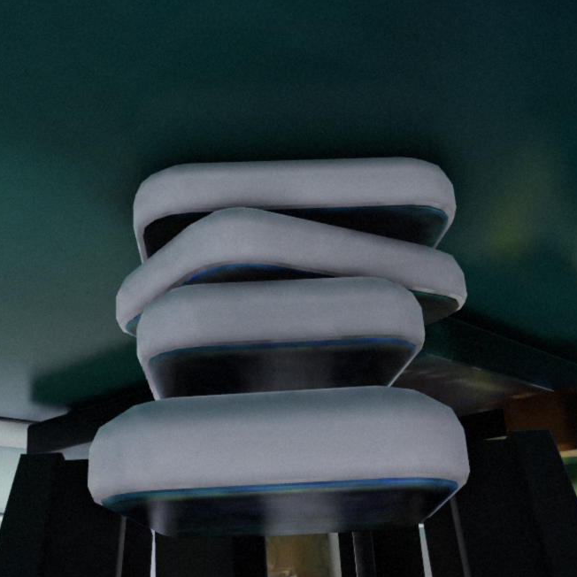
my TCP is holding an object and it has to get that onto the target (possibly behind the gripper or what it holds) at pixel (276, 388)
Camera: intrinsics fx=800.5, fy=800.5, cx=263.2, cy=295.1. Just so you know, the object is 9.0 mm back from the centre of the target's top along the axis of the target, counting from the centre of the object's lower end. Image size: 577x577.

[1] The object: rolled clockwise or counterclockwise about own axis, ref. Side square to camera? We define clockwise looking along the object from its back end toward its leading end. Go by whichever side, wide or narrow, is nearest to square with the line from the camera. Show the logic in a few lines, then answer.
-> Across its leading end, its midline runs from x=155, y=432 to x=409, y=418
Square to the camera, that would run from x=154, y=431 to x=409, y=419
So it's rolled about 2° counterclockwise
Final answer: Counterclockwise

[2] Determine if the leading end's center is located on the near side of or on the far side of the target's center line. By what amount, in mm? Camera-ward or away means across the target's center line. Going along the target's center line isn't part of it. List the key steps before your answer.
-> Leading end at x=281, y=425, target at x=276, y=388
Gap along the axis ≈ 9.0 mm
Pushed straight on, it lands at x=276, y=353
Its miss has a component of 34.5 px to the near side
Scale that way ≈ 1.77 px/mm
Offset = 34.5 / 1.77 = 19.5 mm
Final answer: 19.5 mm to the near side

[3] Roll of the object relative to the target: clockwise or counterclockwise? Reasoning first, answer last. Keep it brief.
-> Across its leading end, its midline runs from x=155, y=432 to x=409, y=418
Matched to the target, that would run from x=153, y=429 to x=407, y=421
So it's rolled about 6° counterclockwise
Final answer: Counterclockwise

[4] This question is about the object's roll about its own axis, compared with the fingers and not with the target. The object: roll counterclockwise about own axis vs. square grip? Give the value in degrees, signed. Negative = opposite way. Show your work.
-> Across its leading end, its midline runs from x=155, y=432 to x=409, y=418
Square in the fingers, that would run from x=154, y=431 to x=409, y=420
So it's rolled about 3° counterclockwise
Final answer: 3

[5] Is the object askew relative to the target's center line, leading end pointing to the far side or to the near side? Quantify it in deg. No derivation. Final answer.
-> 2° to the far side

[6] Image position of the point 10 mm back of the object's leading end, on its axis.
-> x=285, y=511

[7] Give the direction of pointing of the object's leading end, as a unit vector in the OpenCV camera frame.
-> [-0.04, -0.93, 0.37]

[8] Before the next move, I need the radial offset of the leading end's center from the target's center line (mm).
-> 19.5
